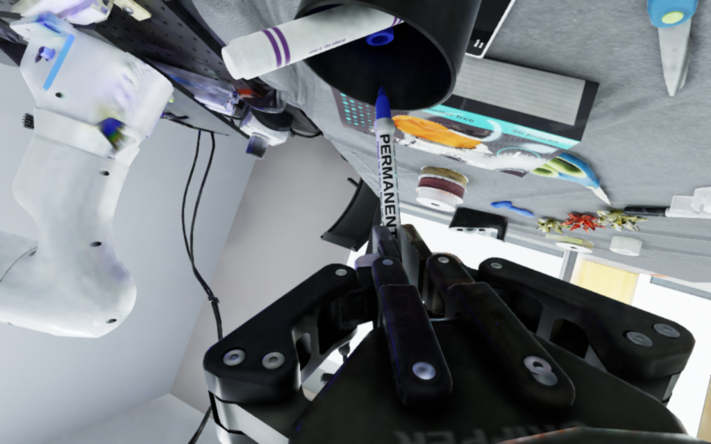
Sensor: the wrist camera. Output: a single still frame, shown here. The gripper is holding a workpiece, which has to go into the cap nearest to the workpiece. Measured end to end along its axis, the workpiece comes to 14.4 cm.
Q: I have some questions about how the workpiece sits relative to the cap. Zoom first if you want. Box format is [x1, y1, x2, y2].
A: [330, 10, 470, 150]
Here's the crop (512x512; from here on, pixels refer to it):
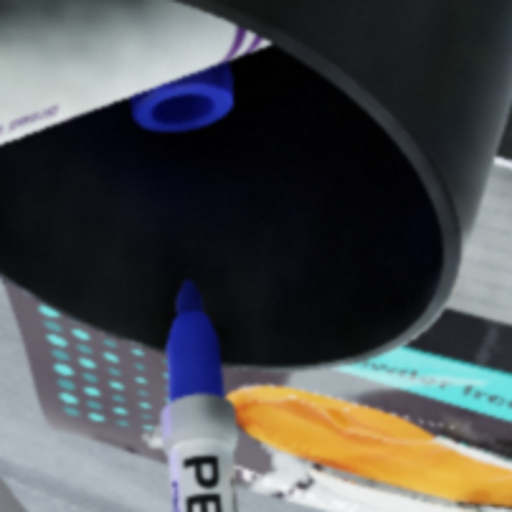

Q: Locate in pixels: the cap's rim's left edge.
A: (152, 114)

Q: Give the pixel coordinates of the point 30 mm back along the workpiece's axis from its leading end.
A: (200, 455)

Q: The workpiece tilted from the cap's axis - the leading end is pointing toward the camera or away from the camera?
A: Away

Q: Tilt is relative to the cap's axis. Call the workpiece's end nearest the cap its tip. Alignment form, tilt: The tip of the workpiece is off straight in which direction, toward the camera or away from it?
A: The tip is off straight by 18° away from the camera.

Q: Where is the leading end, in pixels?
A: (188, 282)

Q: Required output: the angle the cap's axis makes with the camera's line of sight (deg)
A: 67 degrees

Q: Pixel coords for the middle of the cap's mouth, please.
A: (182, 110)

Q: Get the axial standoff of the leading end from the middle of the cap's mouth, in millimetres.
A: 26.2 mm

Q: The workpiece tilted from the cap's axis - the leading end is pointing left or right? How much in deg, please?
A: Right, 1 degree

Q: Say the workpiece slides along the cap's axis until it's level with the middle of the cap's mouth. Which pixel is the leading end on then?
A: (173, 111)

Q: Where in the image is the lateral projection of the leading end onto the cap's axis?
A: (197, 281)

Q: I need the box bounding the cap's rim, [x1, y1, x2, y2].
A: [152, 95, 213, 124]

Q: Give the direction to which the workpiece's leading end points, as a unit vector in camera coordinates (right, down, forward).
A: [-0.05, -0.97, 0.22]
